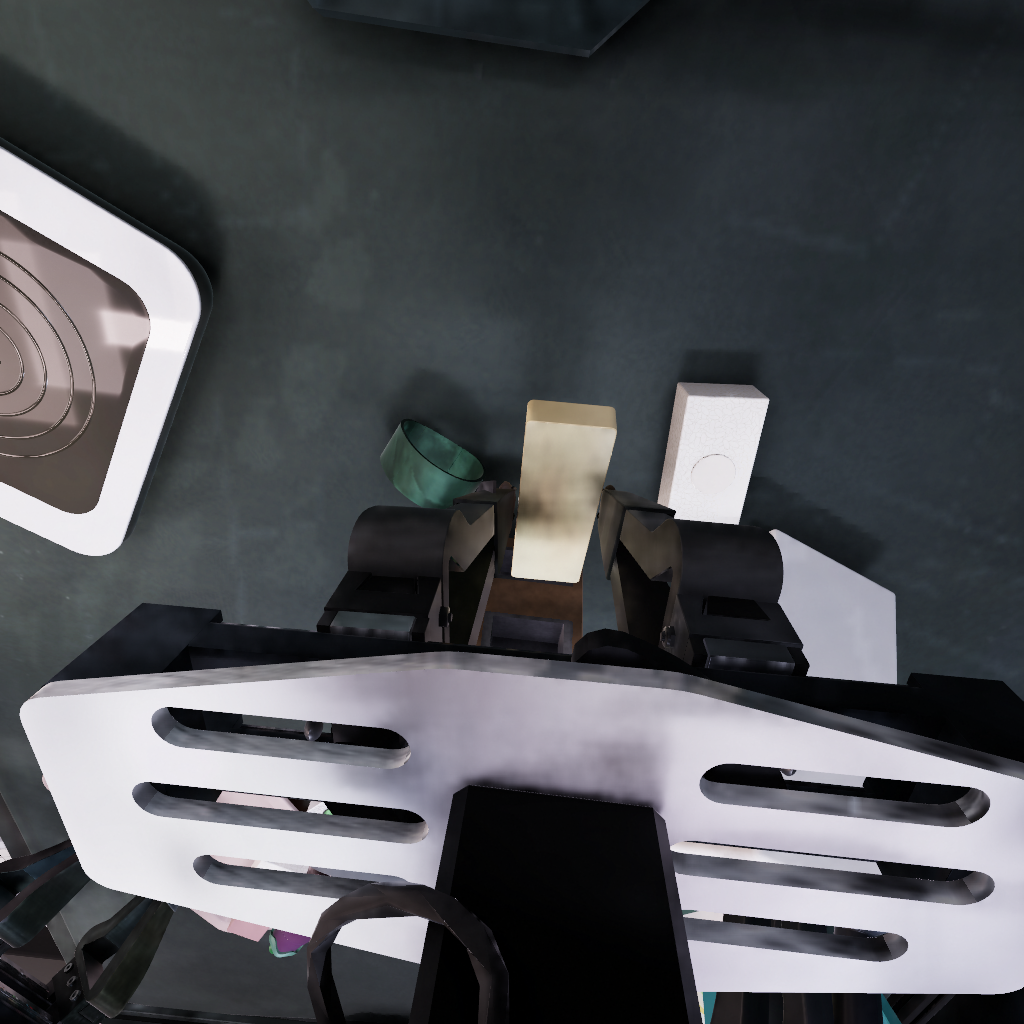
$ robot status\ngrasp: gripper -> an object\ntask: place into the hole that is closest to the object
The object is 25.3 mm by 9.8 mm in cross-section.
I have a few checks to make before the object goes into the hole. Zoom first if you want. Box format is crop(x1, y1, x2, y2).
crop(350, 360, 730, 740)
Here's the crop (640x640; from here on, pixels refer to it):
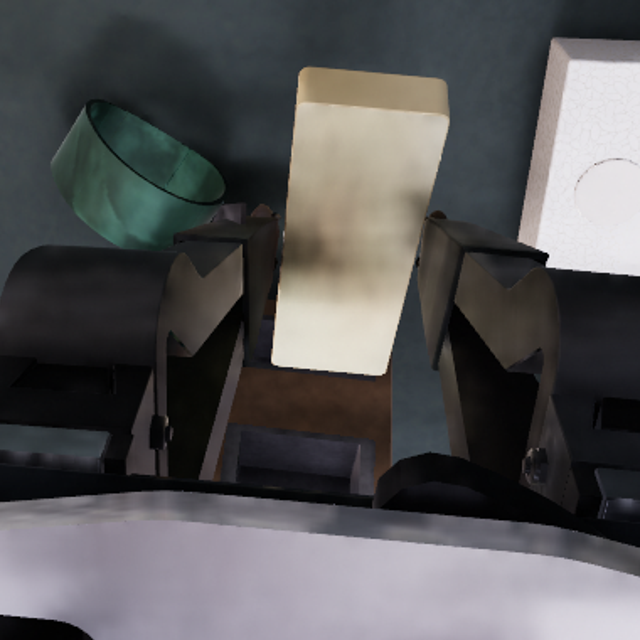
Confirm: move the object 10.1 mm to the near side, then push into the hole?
Yes. It's already straight, so go ahead.
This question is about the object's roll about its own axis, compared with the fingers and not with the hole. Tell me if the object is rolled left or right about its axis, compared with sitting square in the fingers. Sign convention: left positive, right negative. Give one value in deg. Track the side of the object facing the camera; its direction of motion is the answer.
-1
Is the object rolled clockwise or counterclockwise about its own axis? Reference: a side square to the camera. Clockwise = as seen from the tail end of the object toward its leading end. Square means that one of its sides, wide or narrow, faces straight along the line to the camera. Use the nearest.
counterclockwise
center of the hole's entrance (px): x=299, y=462
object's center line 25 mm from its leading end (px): x=341, y=282
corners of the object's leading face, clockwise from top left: x=274, y=330, x=384, y=341, x=384, y=376, x=271, y=365
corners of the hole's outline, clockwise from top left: x=241, y=430, x=360, y=443, x=359, y=496, x=235, y=482
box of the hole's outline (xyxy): [235, 430, 360, 496]
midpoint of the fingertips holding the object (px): x=348, y=242
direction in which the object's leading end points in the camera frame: [-0.06, 0.66, 0.75]
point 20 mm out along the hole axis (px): x=307, y=419
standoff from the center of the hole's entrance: 32.9 mm
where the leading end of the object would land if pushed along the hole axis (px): x=312, y=429
